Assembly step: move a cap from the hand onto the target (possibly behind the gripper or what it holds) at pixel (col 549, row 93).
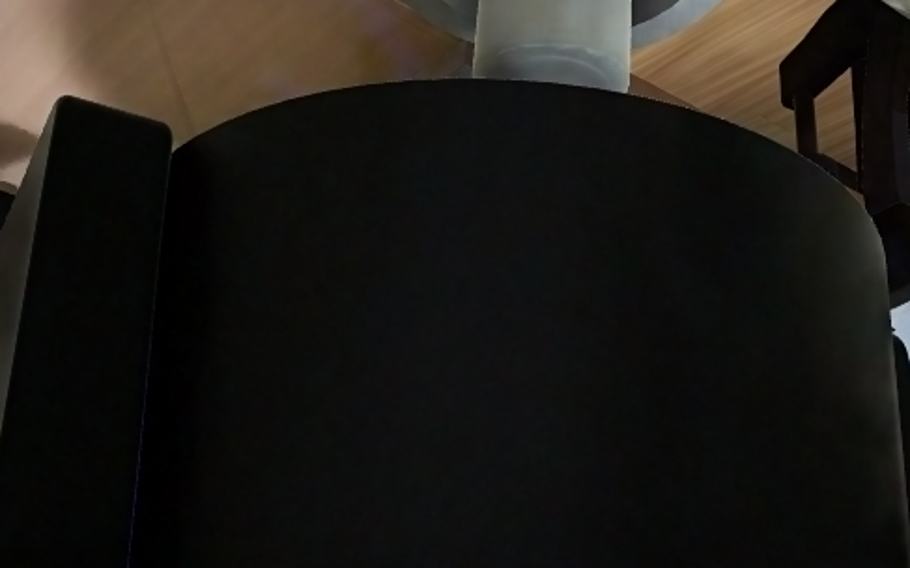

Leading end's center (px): (496, 278)
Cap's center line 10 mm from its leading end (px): (489, 413)
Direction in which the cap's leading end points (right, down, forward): [0.09, -0.87, 0.48]
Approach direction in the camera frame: [0.10, -0.87, 0.49]
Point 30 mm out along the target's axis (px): (528, 474)
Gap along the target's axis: 16 mm
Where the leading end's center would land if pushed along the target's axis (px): (510, 87)
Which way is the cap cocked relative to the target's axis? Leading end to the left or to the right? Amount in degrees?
Left, 1°
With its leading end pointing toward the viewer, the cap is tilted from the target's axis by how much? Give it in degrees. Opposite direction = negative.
1
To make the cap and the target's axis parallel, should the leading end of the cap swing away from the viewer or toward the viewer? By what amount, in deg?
Away, 1°
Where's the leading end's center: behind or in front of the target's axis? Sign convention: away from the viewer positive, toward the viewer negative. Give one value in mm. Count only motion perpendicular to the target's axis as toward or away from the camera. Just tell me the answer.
0
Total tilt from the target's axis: 1°
